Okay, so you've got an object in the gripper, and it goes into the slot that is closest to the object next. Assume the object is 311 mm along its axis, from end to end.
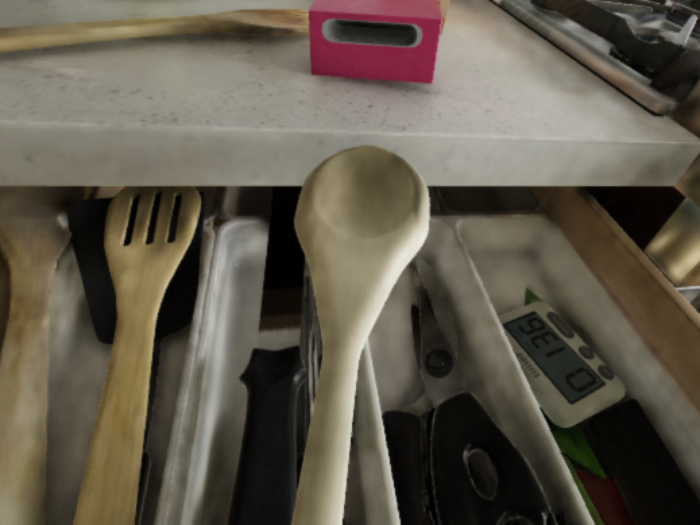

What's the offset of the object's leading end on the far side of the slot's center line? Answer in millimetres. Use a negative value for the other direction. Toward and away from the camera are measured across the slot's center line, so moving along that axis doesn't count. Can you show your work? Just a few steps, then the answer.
Leading end at (371, 149), slot at (371, 33)
Gap along the axis ≈ 81.4 mm
Pushed straight in, it lands at (379, 82)
Its miss has a component of 47.1 px to the far side
Scale that way ≈ 1.53 px/mm
Offset = 47.1 / 1.53 = 30.8 mm
Answer: 30.8
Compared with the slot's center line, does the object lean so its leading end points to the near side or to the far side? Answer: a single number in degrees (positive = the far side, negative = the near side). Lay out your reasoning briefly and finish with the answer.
Leading end at (371, 149)
50 mm back along its center line: (361, 218)
If it were straight, that would be at (362, 217)
The difference has a component of 1.6 px to the far side
At about 1.84 px/mm, that's 1.6 / 1.84 = 0.9 mm
Its tail end leans asin(0.9 / 50) = 1° that way, so its leading end points to the near side
Answer: -1
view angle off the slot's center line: 18°
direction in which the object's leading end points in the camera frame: [0.08, -0.61, 0.79]
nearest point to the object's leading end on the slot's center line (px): (359, 89)
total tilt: 1°
